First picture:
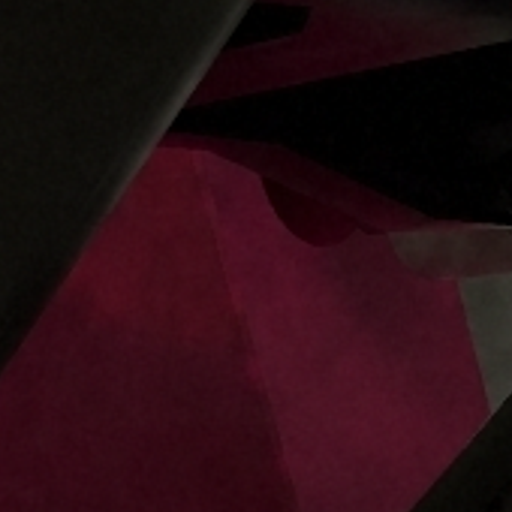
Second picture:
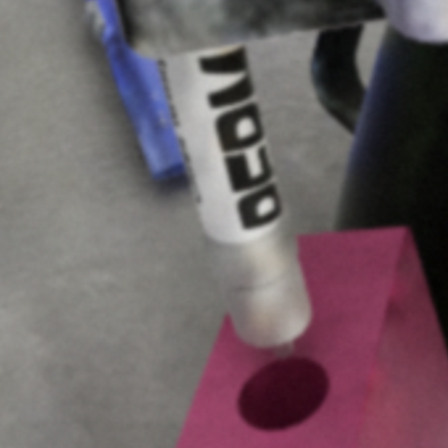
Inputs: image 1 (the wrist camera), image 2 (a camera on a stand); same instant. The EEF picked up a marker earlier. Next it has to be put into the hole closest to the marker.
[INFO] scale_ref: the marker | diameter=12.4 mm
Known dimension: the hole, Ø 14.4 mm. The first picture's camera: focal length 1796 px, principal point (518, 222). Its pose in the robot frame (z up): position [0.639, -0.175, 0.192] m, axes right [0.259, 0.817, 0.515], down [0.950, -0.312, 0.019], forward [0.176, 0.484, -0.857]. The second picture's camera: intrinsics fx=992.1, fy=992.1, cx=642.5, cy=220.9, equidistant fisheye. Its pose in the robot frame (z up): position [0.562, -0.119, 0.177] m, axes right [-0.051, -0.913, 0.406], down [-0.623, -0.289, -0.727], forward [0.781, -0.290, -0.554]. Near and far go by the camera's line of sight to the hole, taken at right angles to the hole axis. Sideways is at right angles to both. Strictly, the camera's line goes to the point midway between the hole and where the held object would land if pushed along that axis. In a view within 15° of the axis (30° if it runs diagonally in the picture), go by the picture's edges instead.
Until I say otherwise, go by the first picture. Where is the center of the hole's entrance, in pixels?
(315, 156)
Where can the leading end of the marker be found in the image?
(357, 216)
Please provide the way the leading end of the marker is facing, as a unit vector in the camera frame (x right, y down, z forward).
[-0.80, 0.10, 0.60]
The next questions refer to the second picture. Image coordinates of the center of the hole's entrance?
(283, 392)
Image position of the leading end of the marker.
(284, 355)
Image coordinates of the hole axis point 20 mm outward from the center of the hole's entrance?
(235, 291)
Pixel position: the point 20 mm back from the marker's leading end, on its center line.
(252, 251)
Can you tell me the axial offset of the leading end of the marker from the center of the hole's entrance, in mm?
2.3 mm
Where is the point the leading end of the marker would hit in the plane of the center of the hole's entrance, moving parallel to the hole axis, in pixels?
(289, 366)
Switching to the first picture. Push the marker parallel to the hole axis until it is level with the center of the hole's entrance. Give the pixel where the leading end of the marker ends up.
(334, 220)
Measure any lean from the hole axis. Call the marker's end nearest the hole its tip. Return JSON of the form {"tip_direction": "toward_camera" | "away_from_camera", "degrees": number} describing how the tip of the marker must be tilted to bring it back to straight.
{"tip_direction": "toward_camera", "degrees": 5.4}
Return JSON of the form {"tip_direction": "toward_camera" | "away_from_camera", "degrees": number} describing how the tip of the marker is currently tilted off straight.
{"tip_direction": "away_from_camera", "degrees": 5.4}
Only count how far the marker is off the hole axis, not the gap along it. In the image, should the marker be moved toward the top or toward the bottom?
Top
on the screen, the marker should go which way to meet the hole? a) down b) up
b
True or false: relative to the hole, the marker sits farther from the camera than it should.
True
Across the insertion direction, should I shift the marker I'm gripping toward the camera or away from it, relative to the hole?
I should shift it toward the camera.
